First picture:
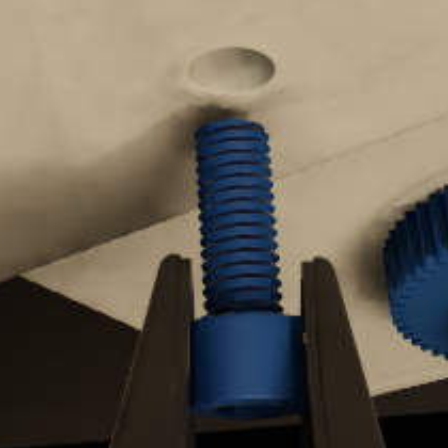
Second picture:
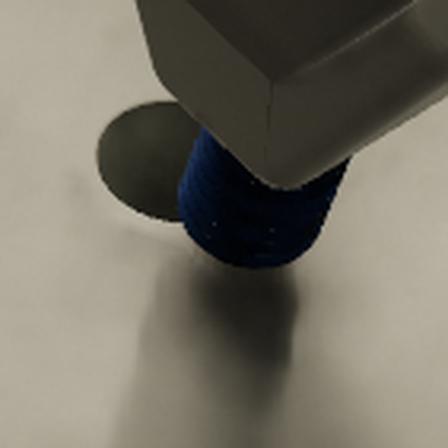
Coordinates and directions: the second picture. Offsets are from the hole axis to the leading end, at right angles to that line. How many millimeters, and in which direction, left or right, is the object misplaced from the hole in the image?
4.3 mm, right
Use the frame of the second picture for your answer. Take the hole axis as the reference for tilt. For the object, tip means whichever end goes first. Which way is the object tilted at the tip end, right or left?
Left
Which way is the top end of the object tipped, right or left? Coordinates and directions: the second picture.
It's tipped right.
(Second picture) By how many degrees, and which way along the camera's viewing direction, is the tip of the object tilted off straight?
7° away from the camera
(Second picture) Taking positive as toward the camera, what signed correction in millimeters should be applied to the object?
-5.6 mm
